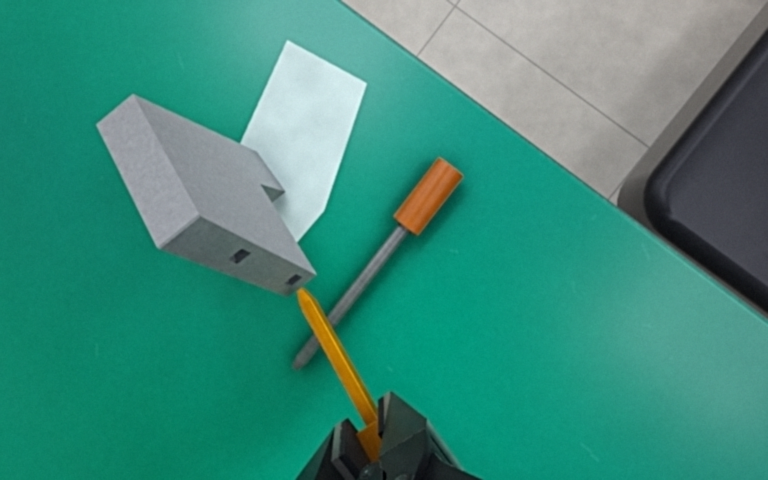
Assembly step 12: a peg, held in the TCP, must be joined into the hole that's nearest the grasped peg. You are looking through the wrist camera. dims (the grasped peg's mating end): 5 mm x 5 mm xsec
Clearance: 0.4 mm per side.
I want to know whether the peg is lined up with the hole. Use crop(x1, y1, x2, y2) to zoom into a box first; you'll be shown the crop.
crop(250, 260, 370, 380)
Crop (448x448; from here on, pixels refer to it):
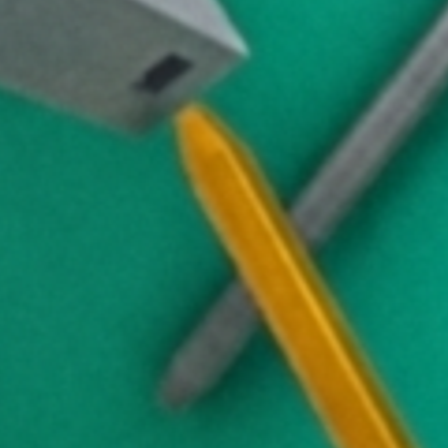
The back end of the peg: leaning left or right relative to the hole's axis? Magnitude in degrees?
Left, 2°
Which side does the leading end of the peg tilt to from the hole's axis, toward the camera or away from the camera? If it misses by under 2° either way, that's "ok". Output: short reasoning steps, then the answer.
If it were straight, the peg would be seen about 67° from end-on
It's seen about 72° from end-on
Its back end leans 72 - 67 = 5° away from the camera, so its leading end points toward the camera
Final answer: Toward
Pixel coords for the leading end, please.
[188, 110]
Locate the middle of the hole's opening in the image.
[161, 75]
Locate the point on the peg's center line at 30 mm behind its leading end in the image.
[336, 375]
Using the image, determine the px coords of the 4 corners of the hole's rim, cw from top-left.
[125, 87], [171, 52], [196, 64], [152, 98]
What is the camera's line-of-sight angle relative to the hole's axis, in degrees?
65°
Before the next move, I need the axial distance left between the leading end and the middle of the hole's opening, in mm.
4.7 mm
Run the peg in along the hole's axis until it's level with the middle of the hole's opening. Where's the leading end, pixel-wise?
[165, 72]
